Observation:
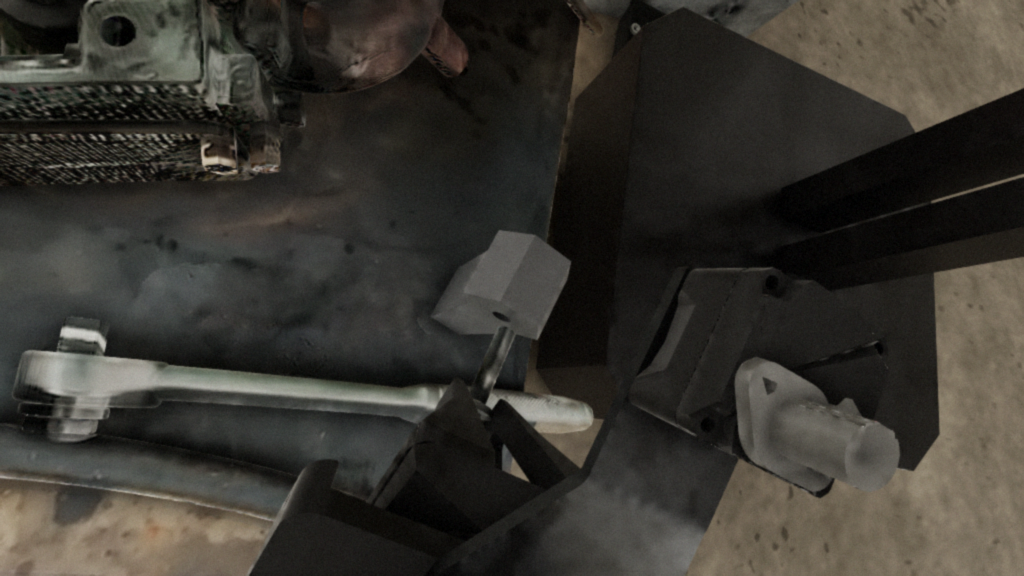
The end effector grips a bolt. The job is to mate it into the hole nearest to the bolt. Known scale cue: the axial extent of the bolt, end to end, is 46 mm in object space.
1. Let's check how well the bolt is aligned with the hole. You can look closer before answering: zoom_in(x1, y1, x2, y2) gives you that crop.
zoom_in(450, 290, 560, 400)
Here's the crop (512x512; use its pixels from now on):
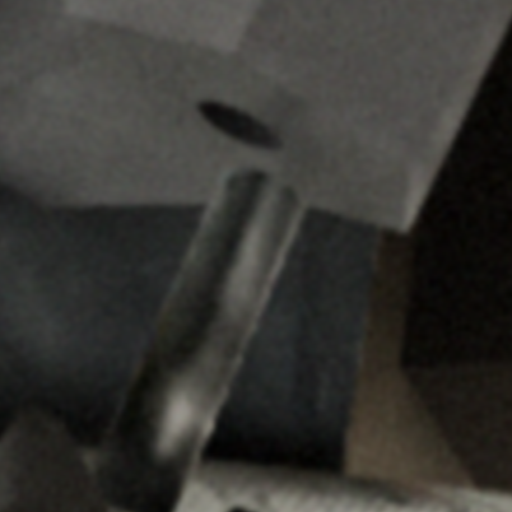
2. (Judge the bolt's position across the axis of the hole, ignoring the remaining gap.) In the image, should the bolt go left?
Yes
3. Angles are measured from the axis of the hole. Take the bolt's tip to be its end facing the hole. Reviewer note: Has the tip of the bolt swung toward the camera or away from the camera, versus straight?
The tip has swung 7° away from the camera.
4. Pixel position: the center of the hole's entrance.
(240, 126)
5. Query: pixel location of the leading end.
(266, 187)
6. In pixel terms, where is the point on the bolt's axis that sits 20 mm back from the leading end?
(178, 387)
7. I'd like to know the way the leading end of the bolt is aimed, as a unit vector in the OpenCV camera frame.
[0.37, -0.82, 0.44]
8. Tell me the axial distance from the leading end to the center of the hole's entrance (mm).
4.0
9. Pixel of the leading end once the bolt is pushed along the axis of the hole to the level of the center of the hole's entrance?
(286, 148)
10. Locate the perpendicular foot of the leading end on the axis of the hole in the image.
(220, 164)
